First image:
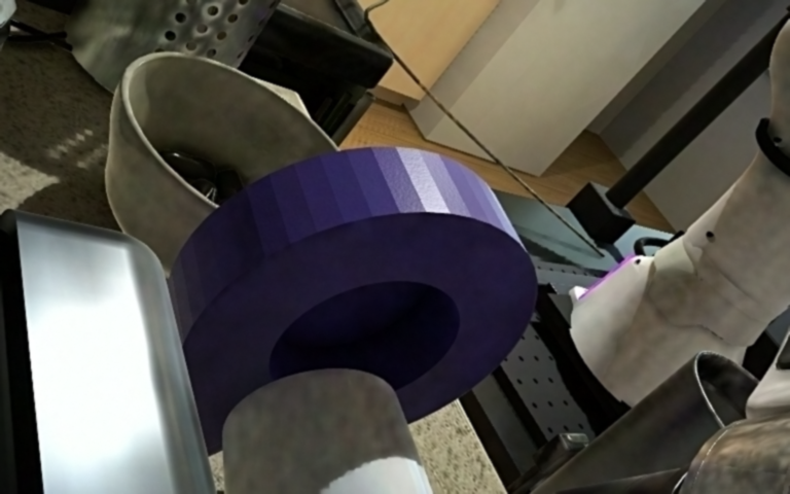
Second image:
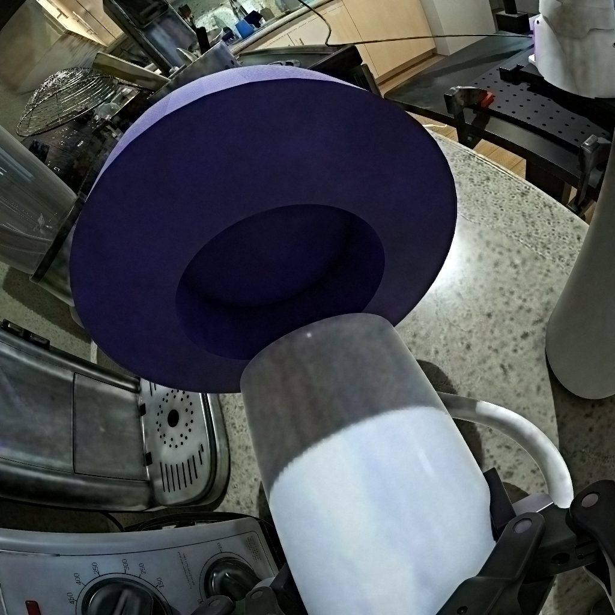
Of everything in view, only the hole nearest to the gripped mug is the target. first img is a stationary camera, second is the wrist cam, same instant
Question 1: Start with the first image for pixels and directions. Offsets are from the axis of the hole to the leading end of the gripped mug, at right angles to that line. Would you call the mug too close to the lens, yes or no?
No
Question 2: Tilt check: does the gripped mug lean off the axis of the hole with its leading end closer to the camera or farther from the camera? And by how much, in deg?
closer, 2.4 degrees
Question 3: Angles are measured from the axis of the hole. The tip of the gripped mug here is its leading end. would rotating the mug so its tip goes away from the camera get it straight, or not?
yes
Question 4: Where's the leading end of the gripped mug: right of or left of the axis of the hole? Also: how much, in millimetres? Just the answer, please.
left, 30 mm
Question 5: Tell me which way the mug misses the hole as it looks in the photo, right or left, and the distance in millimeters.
Left, 30 millimeters
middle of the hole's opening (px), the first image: (366, 348)
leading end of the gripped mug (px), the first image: (310, 412)
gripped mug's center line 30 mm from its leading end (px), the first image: (324, 480)
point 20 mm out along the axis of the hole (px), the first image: (381, 388)
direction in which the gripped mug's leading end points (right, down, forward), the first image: [-0.24, -0.76, 0.61]
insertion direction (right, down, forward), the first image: [-0.30, -0.71, 0.63]
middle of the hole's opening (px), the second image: (286, 300)
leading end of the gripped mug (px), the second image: (316, 357)
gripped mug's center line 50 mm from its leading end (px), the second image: (361, 463)
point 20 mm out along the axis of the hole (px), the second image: (304, 344)
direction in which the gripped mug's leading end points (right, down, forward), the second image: [-0.34, -0.78, 0.51]
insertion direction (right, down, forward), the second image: [-0.33, -0.75, 0.58]
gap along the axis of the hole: 9 mm
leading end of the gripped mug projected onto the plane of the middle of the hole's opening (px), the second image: (310, 341)
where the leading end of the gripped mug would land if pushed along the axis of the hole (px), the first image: (305, 394)
